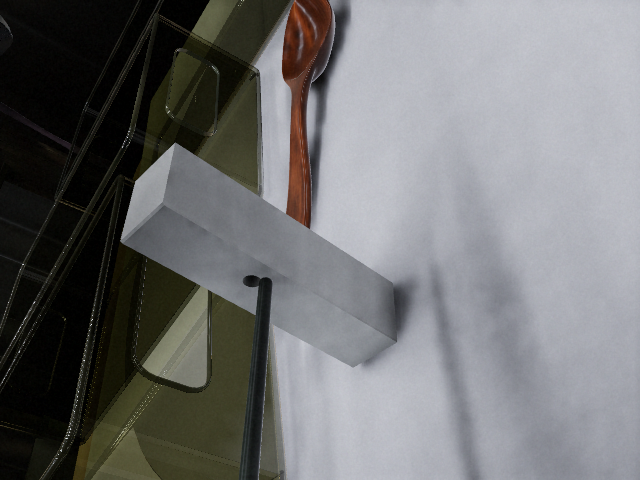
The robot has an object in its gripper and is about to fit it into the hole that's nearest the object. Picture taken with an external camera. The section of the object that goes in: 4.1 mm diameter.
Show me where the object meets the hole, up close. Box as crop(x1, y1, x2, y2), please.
crop(220, 250, 330, 360)
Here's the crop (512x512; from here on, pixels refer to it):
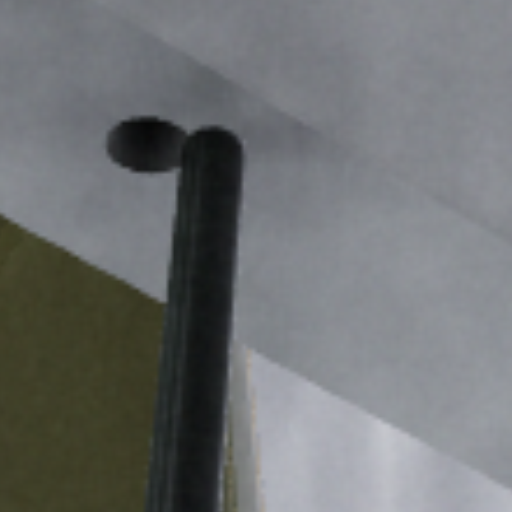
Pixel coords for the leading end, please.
[215, 138]
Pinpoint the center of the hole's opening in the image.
[148, 145]
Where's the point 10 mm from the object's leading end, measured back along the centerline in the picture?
[203, 269]
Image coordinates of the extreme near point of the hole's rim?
[150, 117]
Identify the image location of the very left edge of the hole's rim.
[104, 142]
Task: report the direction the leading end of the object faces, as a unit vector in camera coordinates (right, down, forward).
[0.02, -0.73, 0.68]
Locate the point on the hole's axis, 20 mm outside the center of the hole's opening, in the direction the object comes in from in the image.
[126, 415]
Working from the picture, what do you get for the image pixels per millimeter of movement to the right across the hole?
16.5
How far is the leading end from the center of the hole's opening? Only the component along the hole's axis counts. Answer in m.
0.0015 m
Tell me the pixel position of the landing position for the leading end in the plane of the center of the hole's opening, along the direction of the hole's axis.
[216, 119]
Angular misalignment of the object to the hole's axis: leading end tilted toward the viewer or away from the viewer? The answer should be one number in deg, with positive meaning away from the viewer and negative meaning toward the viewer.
0
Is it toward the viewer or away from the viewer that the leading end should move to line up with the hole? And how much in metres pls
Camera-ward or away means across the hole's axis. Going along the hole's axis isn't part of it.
0.0029 m away
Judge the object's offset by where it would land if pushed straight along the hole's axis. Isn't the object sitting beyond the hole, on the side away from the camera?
No
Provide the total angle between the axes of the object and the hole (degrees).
1
